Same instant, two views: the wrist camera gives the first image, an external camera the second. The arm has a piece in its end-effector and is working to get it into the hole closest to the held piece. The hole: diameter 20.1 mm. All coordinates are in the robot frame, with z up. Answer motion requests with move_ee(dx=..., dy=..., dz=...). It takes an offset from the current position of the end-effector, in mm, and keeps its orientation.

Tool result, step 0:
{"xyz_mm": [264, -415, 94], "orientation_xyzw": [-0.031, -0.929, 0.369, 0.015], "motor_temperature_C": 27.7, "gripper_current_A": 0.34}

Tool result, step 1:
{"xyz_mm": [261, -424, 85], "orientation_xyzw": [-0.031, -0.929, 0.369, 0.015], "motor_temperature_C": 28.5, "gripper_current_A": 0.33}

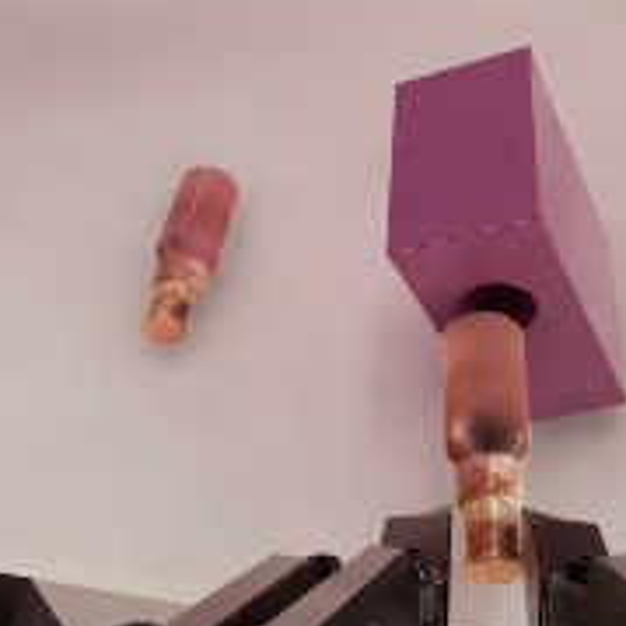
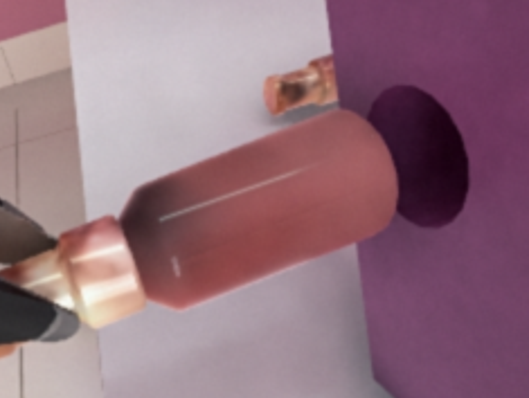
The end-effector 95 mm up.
move_ee(dx=0, dy=0, dz=95)
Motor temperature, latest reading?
28.5 C
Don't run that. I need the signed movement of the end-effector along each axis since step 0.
[-3, -9, -9]
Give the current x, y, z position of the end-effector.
[261, -424, 85]
